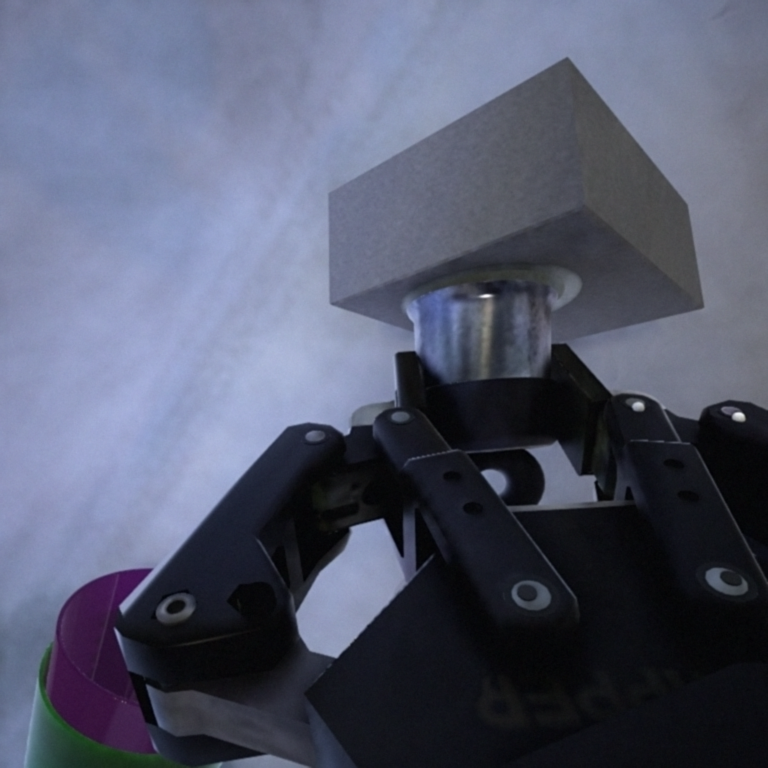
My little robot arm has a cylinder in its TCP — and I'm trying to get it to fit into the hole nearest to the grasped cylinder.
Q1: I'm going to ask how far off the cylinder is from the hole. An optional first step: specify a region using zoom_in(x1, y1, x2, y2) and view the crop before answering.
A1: zoom_in(270, 210, 580, 520)
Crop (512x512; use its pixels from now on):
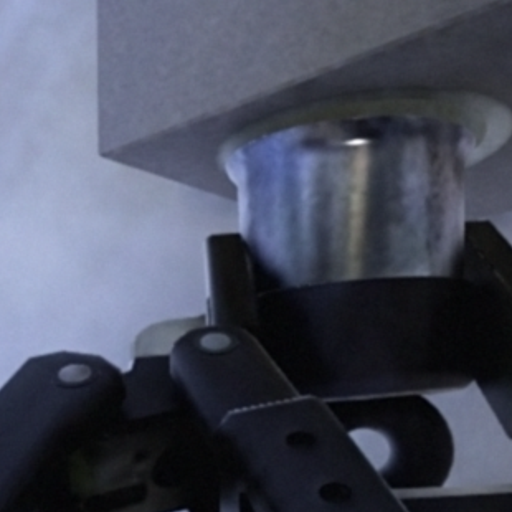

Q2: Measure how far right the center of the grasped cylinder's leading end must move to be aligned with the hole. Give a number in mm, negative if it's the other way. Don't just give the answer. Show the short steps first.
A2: Leading end at (347, 156), hole at (360, 148)
Gap along the axis ≈ 3.5 mm
Pushed straight in, it lands at (346, 137)
Its miss has a component of 13.7 px left
Scale that way ≈ 5.75 px/mm
Offset = 13.7 / 5.75 = 2.4 mm
Final answer: +2.4

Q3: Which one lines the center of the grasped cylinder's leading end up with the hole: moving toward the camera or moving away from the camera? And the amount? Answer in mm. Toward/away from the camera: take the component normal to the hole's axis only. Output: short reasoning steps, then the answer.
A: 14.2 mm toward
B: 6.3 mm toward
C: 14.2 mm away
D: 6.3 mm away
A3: Leading end at (347, 156), hole at (360, 148)
Gap along the axis ≈ 3.5 mm
Pushed straight in, it lands at (346, 137)
Its miss has a component of 12.7 px toward the camera
Scale that way ≈ 2.02 px/mm
Offset = 12.7 / 2.02 = 6.3 mm
Final answer: D

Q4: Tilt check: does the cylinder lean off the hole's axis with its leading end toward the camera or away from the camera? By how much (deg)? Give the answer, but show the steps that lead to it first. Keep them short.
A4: Leading end at (347, 156)
30 mm back along its center line: (357, 328)
If it were straight, that would be at (360, 326)
The difference has a component of 1.6 px away from the camera
At about 1.05 px/mm, that's 1.6 / 1.05 = 1.5 mm
Its back end leans asin(1.5 / 30) = 3° that way, so its leading end points toward the camera
Final answer: toward, 3°

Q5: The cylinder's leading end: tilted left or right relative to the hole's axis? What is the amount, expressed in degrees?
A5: right, 1°
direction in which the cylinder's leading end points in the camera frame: [-0.03, -0.98, 0.17]
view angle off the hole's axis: 70°
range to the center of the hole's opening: 17.8 cm
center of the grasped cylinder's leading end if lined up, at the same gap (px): (362, 167)
